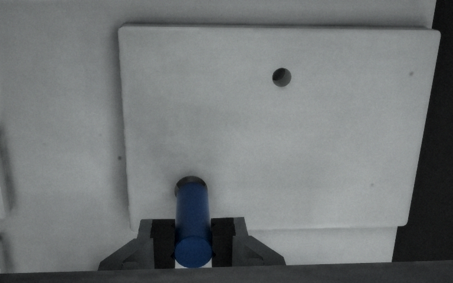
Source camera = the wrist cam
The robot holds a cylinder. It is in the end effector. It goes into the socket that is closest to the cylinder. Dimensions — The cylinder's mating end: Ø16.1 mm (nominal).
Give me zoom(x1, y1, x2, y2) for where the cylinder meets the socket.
zoom(110, 140, 250, 280)
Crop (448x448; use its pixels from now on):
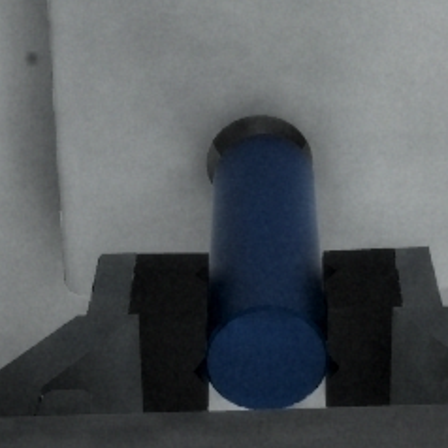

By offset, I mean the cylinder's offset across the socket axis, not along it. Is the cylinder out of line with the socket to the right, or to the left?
right

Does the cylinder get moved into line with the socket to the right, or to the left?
left

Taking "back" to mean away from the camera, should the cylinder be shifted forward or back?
forward
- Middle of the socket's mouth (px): [259, 163]
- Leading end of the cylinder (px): [263, 177]
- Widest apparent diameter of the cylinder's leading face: 100 px
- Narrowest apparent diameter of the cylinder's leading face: 89 px
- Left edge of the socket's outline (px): [206, 164]
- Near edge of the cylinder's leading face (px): [263, 132]
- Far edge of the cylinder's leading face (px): [264, 222]
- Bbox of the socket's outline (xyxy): [207, 116, 311, 210]
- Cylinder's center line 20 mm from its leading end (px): [264, 240]
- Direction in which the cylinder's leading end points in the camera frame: [-0.07, -0.35, 0.93]
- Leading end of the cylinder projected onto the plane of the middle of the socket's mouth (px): [263, 173]
